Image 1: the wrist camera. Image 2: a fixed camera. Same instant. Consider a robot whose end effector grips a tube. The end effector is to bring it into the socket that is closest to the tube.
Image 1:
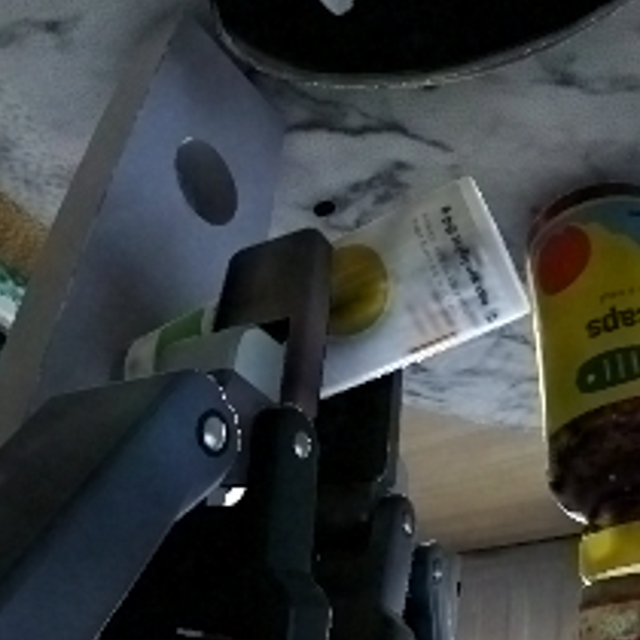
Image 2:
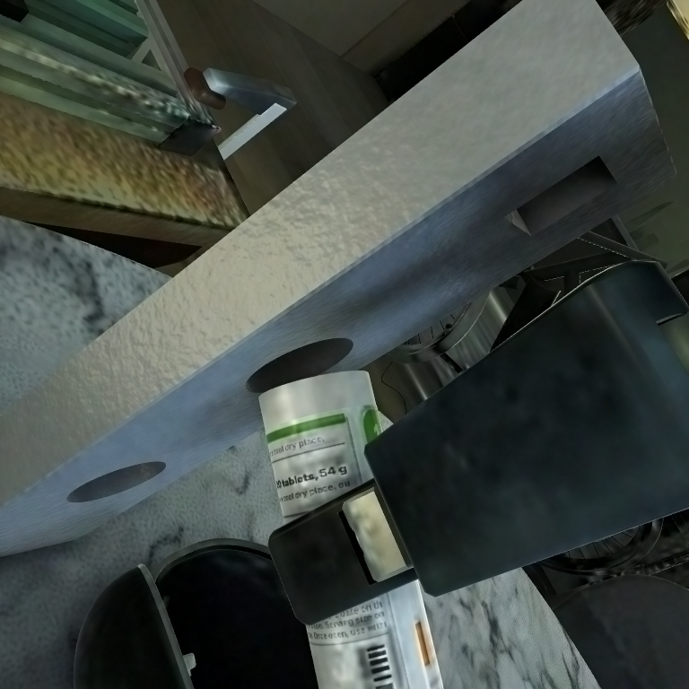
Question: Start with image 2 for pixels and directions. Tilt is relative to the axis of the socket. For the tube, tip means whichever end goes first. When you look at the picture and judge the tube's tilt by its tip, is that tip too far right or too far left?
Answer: The tip is too far right.
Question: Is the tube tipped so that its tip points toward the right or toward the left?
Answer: Its tip points toward the right.
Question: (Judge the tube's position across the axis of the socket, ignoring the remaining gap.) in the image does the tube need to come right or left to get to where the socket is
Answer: left
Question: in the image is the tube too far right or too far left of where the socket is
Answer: too far right
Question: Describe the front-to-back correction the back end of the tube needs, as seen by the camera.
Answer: Leaning toward the camera
